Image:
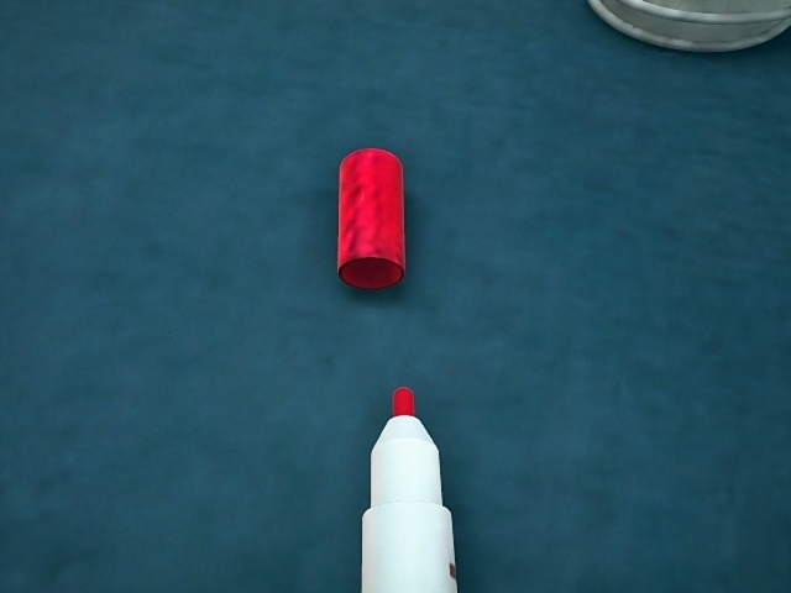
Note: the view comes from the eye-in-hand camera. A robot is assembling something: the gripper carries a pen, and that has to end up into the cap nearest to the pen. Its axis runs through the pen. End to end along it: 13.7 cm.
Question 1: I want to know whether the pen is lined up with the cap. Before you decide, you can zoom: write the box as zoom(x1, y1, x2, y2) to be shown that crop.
zoom(150, 133, 610, 593)
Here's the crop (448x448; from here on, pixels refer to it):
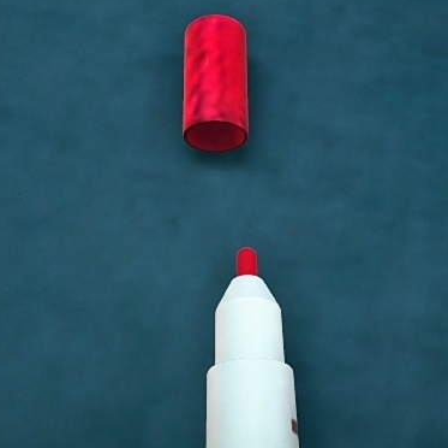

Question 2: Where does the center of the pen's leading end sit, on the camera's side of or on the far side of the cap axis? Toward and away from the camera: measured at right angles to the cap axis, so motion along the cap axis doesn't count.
camera's side

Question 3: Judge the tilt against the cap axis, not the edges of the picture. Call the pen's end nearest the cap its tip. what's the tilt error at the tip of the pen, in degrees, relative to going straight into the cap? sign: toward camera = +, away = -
-13°

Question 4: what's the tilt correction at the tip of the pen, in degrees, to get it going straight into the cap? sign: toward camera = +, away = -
+13°

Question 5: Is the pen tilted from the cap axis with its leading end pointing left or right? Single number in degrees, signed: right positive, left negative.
0
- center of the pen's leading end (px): (246, 250)
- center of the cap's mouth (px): (215, 137)
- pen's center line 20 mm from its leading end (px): (249, 350)
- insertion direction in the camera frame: [-0.02, -0.89, 0.45]
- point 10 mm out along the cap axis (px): (215, 175)

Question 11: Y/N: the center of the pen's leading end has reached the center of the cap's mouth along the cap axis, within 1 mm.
no
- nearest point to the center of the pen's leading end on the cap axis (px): (216, 268)
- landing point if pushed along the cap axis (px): (242, 110)
